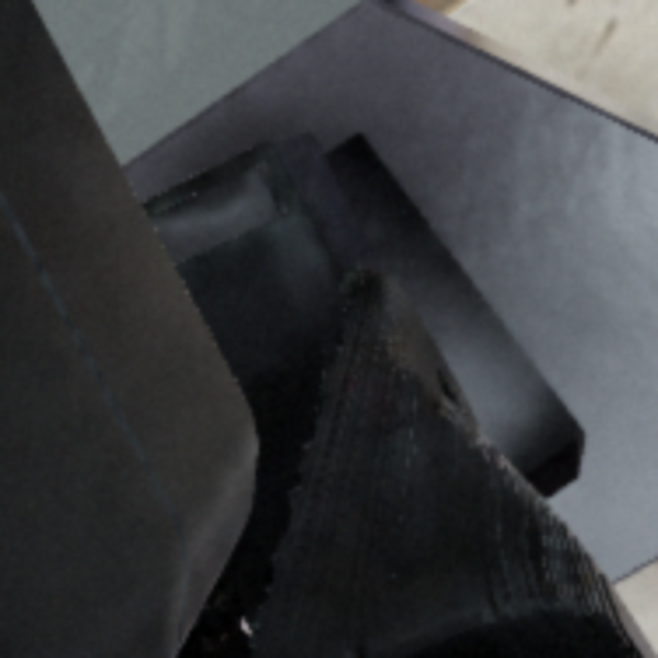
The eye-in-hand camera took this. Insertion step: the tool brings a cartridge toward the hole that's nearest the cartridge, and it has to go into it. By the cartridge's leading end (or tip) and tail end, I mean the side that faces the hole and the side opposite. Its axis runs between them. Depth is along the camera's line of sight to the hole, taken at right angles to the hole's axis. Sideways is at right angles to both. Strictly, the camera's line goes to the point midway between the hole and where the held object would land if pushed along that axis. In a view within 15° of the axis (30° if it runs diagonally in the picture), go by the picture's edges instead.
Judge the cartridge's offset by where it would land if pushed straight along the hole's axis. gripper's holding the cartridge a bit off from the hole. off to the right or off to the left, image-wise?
to the left

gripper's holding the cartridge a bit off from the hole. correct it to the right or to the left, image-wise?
to the right

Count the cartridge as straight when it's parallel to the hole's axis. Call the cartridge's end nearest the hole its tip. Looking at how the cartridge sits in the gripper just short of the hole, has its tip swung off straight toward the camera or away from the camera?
Its tip has swung 3° away from the camera.

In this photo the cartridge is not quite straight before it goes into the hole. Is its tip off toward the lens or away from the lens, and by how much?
Away from the lens, 3°

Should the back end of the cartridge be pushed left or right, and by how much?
Right, 5°

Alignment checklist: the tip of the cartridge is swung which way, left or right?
right

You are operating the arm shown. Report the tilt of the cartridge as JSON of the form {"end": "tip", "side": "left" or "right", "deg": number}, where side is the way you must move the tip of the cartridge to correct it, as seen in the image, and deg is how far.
{"end": "tip", "side": "left", "deg": 5}

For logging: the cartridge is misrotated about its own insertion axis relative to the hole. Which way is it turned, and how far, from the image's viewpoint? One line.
clockwise 8 degrees

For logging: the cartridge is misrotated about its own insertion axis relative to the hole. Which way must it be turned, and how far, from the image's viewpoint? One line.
counterclockwise 8 degrees

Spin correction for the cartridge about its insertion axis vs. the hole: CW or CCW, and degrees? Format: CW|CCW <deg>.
CCW 8
